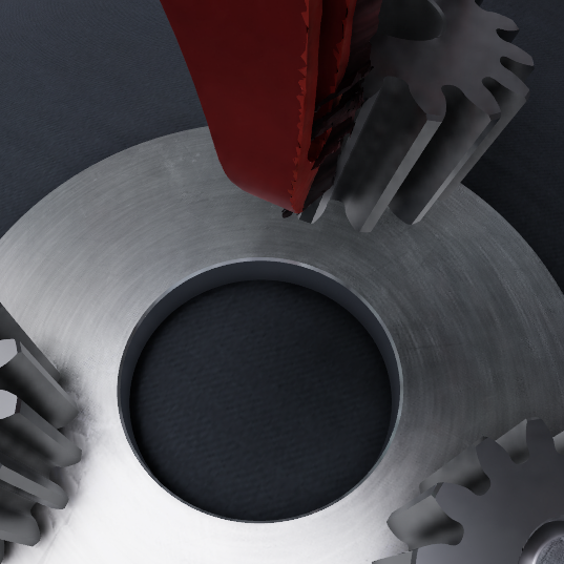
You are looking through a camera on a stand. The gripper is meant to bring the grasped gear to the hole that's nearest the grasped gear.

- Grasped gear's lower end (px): (338, 125)
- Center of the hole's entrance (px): (259, 376)
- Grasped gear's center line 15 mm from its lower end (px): (366, 59)
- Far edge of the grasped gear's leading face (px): (345, 49)
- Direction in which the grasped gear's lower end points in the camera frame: [-0.21, 0.21, 0.96]
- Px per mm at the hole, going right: 5.7
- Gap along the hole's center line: 28.9 mm
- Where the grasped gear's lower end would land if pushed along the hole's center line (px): (322, 232)
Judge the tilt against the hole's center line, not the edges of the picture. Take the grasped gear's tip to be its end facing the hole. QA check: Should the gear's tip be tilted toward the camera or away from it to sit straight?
The tip should be tilted 7° toward the camera.
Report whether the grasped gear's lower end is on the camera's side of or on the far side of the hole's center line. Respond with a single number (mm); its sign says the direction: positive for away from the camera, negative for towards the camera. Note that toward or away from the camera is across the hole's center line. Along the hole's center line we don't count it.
+33.5
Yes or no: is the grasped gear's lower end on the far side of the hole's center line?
Yes
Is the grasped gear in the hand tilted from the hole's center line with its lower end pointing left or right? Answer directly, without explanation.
Left
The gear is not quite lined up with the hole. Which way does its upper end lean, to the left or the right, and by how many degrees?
To the right, 9°
